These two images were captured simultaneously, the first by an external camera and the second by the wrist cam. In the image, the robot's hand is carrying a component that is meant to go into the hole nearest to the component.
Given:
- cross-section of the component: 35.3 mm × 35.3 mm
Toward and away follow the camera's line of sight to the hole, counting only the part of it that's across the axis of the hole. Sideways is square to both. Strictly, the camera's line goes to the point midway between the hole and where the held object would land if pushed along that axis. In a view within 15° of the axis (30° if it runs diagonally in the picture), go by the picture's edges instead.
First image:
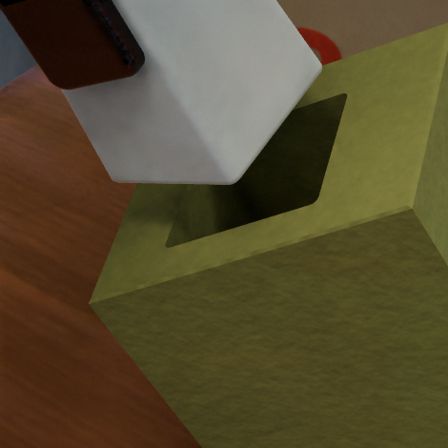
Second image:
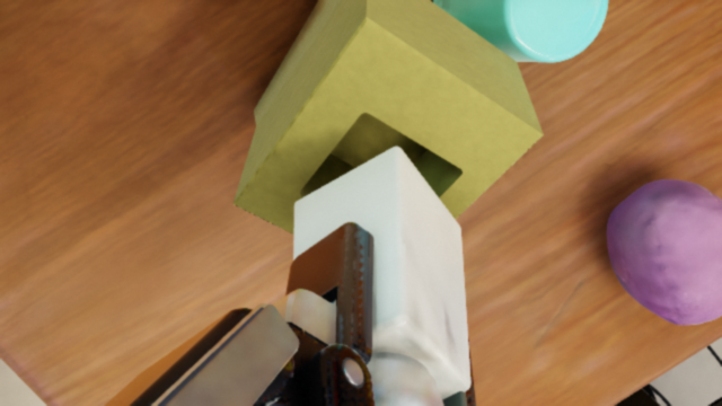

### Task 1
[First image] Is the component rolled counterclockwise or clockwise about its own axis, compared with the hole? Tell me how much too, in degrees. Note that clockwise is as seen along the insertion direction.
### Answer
22° clockwise
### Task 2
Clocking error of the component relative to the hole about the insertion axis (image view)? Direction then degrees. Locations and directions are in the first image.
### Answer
CW 22 deg
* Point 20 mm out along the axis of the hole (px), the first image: x=207, y=95
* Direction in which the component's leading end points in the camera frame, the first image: [0.43, 0.71, 0.56]
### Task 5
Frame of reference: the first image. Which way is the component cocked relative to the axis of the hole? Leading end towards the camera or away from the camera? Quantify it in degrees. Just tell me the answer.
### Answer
1° away
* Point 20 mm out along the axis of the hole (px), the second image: x=379, y=227
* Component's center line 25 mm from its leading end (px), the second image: x=380, y=276
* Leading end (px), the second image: x=378, y=214
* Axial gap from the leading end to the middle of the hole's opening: 12.9 mm
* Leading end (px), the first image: x=219, y=126
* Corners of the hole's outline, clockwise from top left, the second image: x=363, y=110, x=465, y=171, x=393, y=244, x=297, y=194
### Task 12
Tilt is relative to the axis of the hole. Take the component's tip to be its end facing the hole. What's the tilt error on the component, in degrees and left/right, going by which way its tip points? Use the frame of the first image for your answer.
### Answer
2° left
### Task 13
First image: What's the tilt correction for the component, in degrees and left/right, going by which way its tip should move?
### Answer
2° right
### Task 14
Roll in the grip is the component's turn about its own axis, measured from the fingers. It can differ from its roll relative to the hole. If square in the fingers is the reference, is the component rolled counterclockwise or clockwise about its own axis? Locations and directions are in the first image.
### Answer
Clockwise
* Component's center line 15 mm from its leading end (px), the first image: x=182, y=69
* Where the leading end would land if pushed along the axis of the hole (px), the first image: x=250, y=173
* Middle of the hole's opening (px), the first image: x=257, y=169
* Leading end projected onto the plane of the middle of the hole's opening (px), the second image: x=379, y=187
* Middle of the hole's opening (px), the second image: x=379, y=183
